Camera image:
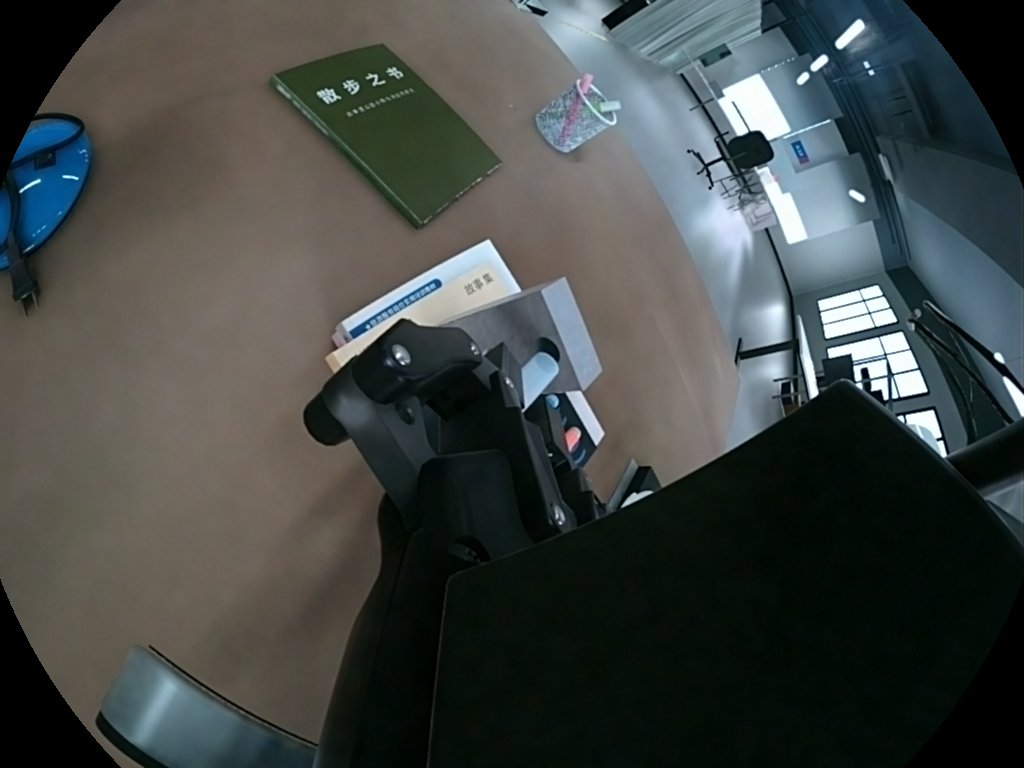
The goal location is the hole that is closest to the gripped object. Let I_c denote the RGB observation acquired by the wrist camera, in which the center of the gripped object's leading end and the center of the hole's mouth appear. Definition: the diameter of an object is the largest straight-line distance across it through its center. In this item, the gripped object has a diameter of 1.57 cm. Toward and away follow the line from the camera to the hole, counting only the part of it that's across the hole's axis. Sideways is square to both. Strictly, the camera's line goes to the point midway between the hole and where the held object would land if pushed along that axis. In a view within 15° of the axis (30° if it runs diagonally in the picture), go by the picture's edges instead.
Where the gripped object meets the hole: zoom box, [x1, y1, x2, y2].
[490, 320, 590, 420]
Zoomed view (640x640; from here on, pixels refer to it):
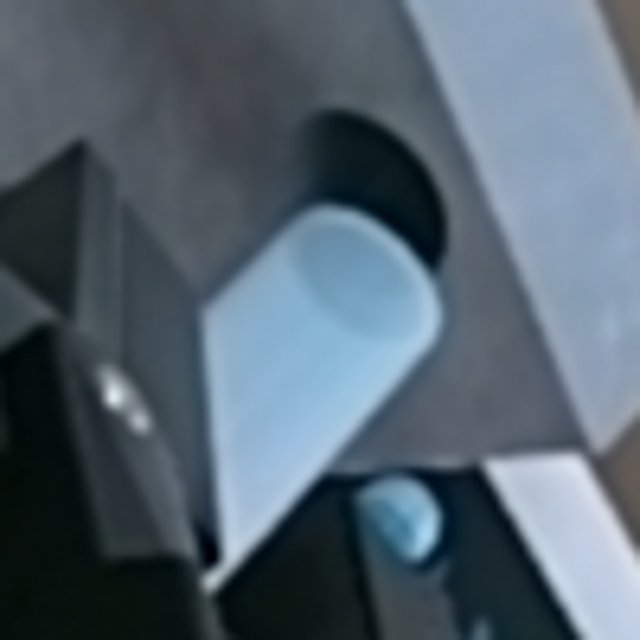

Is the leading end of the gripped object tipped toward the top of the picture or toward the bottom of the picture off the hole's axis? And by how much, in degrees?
Up, 5°

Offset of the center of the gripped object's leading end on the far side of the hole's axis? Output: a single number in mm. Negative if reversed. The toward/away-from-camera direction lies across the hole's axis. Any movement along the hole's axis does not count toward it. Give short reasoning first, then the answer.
Leading end at [361, 282], hole at [358, 204]
Gap along the axis ≈ 2.0 mm
Pushed straight in, it lands at [374, 271]
Its miss has a component of 31.1 px further from the camera
Scale that way ≈ 8.42 px/mm
Offset = 31.1 / 8.42 = 3.7 mm
=> 3.7

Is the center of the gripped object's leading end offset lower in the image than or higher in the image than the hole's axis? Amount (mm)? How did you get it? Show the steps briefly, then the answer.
Leading end at [361, 282], hole at [358, 204]
Gap along the axis ≈ 2.0 mm
Pushed straight in, it lands at [374, 271]
Its miss has a component of 61.8 px toward the bottom of the picture
Scale that way ≈ 11.94 px/mm
Offset = 61.8 / 11.94 = 5.2 mm
=> Lower, 5.2 mm

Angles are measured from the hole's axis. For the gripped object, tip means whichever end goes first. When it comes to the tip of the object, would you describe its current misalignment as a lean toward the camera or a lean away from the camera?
Toward
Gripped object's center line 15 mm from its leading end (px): [258, 393]
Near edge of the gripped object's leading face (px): [406, 248]
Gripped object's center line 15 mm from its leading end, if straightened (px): [259, 370]
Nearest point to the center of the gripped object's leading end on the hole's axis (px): [345, 214]
